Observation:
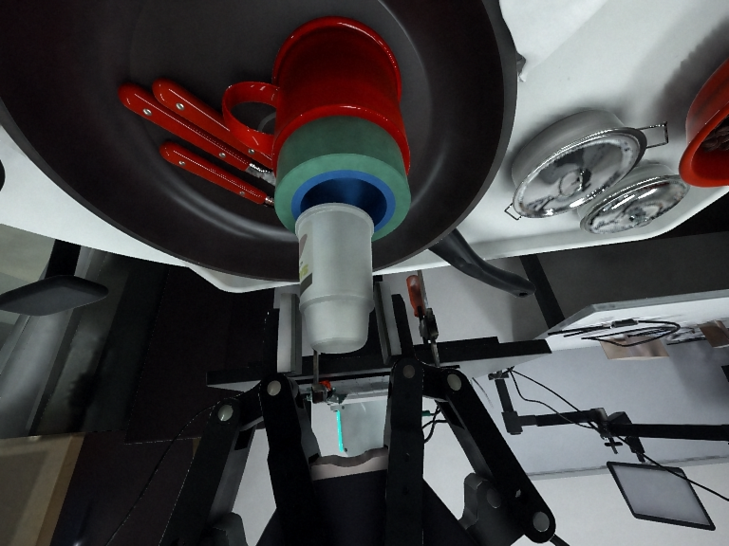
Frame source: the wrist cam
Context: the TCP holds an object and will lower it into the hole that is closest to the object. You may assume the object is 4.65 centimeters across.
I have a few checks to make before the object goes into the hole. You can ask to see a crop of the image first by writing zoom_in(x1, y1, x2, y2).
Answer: zoom_in(200, 120, 480, 400)
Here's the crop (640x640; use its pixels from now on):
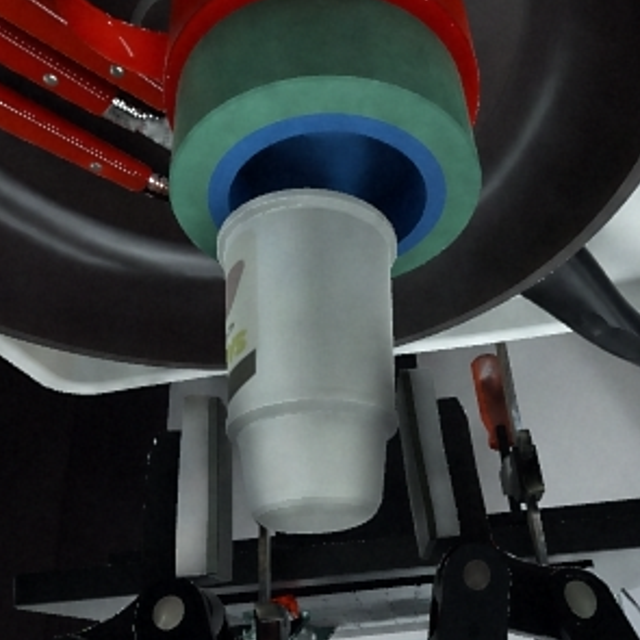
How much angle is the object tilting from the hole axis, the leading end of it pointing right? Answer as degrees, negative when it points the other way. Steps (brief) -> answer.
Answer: Leading end at [308, 248]
50 mm back along its center line: [313, 427]
If it were straight, that would be at [316, 427]
The difference has a component of 3.1 px left
At about 4.45 px/mm, that's 3.1 / 4.45 = 0.7 mm
Its back end leans asin(0.7 / 50) = 1° that way, so its leading end points right
Answer: 1
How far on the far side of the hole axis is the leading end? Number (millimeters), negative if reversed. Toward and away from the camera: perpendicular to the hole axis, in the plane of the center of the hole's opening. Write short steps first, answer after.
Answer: Leading end at [308, 248], hole at [329, 207]
Gap along the axis ≈ 1.1 mm
Pushed straight in, it lands at [308, 245]
Its miss has a component of 36.7 px to the far side
Scale that way ≈ 2.52 px/mm
Offset = 36.7 / 2.52 = 14.6 mm
Answer: 14.6
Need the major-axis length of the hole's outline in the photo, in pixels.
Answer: 198
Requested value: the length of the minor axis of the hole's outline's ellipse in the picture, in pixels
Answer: 133
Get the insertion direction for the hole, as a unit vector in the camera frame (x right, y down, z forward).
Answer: [-0.09, -0.88, 0.46]
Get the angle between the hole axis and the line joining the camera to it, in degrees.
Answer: 50
